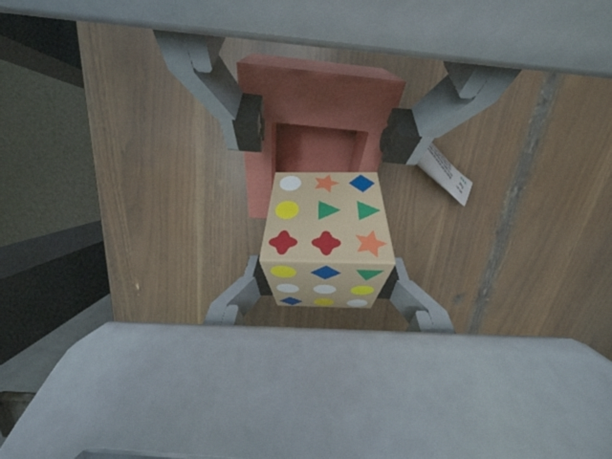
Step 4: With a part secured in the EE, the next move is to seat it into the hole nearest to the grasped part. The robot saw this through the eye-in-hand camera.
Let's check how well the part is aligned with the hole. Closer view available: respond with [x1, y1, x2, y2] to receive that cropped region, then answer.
[210, 60, 470, 320]
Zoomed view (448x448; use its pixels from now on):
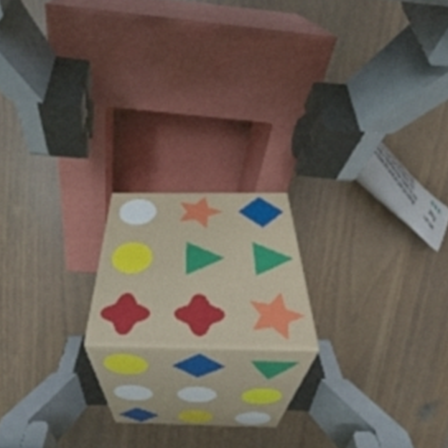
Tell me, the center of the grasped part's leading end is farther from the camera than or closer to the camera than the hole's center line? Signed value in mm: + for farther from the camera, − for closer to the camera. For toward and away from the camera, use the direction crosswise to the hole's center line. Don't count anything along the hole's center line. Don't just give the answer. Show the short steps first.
Leading end at (196, 250), hole at (180, 192)
Gap along the axis ≈ 20.2 mm
Pushed straight in, it lands at (193, 222)
Its miss has a component of 31.5 px farther from the camera
Scale that way ≈ 2.2 px/mm
Offset = 31.5 / 2.2 = 14.3 mm
Final answer: +14.3
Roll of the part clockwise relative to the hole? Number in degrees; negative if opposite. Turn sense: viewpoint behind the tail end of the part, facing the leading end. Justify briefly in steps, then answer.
Across its leading end, its midline runs from (122, 250) to (272, 251)
Matched to the hole, that would run from (121, 243) to (270, 258)
So it's rolled about 8° counterclockwise
Final answer: -8
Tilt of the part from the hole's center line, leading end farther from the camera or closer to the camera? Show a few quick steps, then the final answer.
If it were straight, the part would be seen about 36° from end-on
It's seen about 48° from end-on
Its tail end leans 48 - 36 = 12° farther from the camera, so its leading end points closer to the camera
Final answer: closer
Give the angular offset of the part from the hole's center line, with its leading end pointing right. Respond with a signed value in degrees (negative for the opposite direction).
+4
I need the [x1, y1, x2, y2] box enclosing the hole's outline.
[105, 106, 273, 257]
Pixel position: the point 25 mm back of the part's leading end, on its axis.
(196, 305)
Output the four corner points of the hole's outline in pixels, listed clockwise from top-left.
(105, 106), (273, 123), (237, 257), (105, 247)
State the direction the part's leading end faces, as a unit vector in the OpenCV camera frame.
[0.05, -0.80, 0.59]
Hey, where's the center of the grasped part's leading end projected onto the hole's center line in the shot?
(182, 219)
